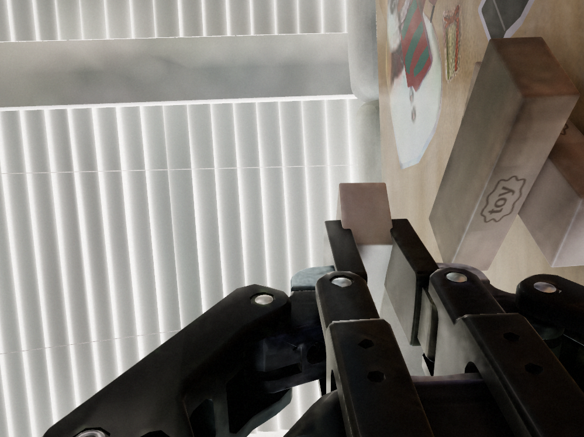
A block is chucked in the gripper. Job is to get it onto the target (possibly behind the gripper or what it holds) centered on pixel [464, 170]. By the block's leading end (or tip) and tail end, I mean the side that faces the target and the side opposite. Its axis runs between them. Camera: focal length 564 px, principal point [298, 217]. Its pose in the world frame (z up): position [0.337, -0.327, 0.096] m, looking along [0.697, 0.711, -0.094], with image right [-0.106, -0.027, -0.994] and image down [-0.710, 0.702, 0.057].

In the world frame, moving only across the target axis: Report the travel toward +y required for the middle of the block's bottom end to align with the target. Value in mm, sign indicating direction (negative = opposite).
-45.6
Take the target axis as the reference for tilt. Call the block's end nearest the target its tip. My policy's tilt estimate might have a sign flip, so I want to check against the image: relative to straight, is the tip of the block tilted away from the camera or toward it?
The tip is tilted toward the camera.
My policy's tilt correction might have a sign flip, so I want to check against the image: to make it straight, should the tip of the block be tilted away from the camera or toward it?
The tip should be tilted away from the camera.
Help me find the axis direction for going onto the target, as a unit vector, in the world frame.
[0.00, 0.00, -1.00]
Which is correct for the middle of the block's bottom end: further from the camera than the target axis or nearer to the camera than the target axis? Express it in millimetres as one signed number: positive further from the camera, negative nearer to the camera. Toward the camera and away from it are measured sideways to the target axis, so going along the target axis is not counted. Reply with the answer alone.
31.1
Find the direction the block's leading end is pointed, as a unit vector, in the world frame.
[-0.09, -0.03, -1.00]
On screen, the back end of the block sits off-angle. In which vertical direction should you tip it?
Down
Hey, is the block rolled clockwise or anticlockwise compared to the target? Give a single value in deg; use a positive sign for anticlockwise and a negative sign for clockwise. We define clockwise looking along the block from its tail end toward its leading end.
1
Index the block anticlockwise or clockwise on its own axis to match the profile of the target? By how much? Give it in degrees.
Clockwise, 1°
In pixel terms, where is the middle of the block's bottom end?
[376, 281]
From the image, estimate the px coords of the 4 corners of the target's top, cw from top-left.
[489, 35], [523, 97], [445, 275], [427, 218]
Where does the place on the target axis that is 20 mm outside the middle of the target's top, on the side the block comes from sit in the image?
[399, 174]
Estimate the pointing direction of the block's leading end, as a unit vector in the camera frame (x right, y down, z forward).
[1.00, -0.01, 0.01]
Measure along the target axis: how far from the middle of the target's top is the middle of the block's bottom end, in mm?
21.7 mm
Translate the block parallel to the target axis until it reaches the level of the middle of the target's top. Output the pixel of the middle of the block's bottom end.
[437, 277]
